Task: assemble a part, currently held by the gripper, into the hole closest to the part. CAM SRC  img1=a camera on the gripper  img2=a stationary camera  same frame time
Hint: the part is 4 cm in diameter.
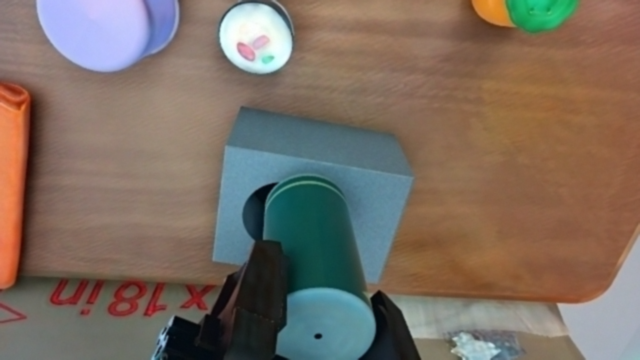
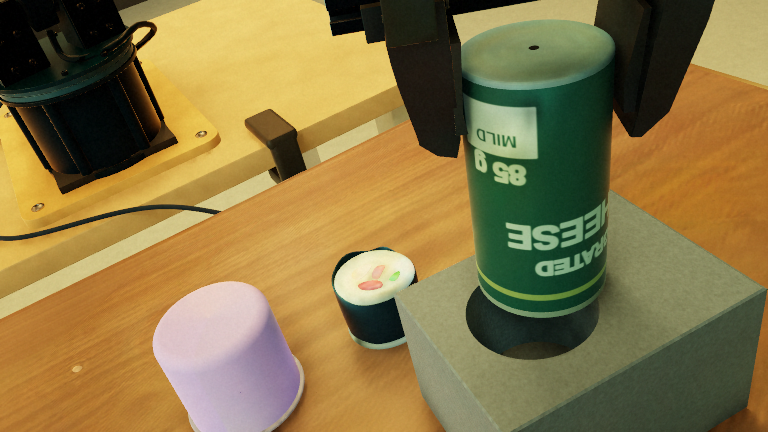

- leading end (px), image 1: (306, 208)
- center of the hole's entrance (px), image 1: (283, 217)
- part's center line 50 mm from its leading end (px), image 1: (312, 279)
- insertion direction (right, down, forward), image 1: [-0.03, -0.47, 0.88]
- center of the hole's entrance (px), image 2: (530, 308)
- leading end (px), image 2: (540, 274)
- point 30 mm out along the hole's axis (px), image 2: (522, 234)
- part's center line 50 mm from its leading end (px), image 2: (535, 140)
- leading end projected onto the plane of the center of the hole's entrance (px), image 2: (540, 279)
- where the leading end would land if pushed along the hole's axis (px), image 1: (306, 206)
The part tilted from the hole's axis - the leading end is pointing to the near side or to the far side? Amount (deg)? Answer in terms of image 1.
near side, 1 deg
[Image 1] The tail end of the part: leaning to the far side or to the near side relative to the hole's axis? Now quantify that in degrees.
far side, 1 deg
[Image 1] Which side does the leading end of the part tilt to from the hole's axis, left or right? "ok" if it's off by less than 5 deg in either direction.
ok
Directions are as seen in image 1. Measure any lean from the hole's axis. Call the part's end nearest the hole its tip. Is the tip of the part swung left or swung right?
It's swung left.
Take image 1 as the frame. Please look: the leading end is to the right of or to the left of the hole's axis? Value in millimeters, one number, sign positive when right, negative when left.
11
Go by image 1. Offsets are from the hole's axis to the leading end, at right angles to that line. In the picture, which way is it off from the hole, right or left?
right
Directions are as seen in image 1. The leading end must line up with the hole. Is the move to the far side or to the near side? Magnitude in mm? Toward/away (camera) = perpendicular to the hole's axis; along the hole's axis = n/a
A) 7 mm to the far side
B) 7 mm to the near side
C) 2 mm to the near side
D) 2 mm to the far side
A
